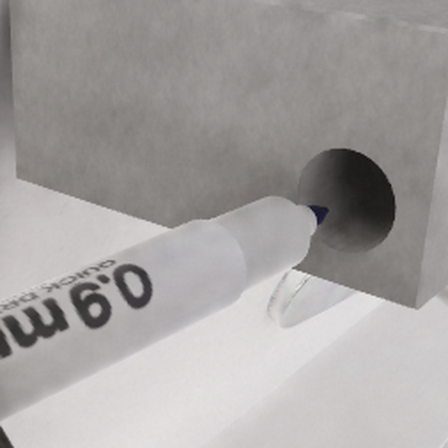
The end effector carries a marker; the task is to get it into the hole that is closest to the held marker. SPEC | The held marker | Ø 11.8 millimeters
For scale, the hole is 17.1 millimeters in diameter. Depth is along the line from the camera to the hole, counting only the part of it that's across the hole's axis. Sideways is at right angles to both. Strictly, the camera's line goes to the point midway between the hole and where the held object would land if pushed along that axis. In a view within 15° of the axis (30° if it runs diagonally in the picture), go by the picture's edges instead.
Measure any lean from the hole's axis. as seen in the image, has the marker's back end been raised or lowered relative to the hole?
it's been raised.
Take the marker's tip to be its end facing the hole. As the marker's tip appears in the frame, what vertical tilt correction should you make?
Tip tilted up
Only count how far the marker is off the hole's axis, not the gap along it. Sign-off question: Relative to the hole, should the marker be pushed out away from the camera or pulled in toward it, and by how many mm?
Out away from the camera, 1.8 mm
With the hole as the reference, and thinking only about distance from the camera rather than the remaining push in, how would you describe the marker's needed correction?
Further from the camera
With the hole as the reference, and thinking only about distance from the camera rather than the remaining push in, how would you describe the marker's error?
Closer to the camera than the target
